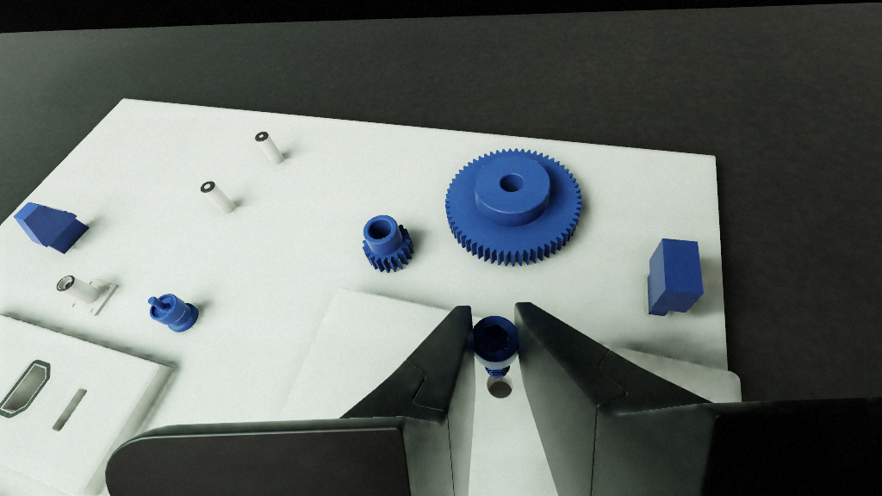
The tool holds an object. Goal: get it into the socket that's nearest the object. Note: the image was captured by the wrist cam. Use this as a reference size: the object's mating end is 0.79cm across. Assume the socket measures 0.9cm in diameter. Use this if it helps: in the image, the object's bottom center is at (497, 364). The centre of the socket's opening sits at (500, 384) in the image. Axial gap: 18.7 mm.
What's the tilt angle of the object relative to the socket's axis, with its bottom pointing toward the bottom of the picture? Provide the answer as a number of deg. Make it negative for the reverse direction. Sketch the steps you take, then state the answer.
Bottom at (497, 364)
20 mm back along its center line: (495, 346)
If it were straight, that would be at (495, 344)
The difference has a component of 2.1 px toward the bottom of the picture
At about 3.6 px/mm, that's 2.1 / 3.6 = 0.6 mm
Its back end leans asin(0.6 / 20) = 2° that way, so its bottom points toward the top of the picture
Answer: -2

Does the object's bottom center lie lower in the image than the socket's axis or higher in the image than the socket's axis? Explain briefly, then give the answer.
Bottom at (497, 364), socket at (500, 384)
Gap along the axis ≈ 18.7 mm
Pushed straight in, it lands at (498, 379)
Its miss has a component of 5.0 px toward the top of the picture
Scale that way ≈ 2.92 px/mm
Offset = 5.0 / 2.92 = 1.7 mm
Answer: Higher
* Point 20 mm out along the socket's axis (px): (499, 369)
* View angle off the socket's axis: 13 degrees
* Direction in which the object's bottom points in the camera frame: [0.14, 0.49, 0.86]
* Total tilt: 2 degrees
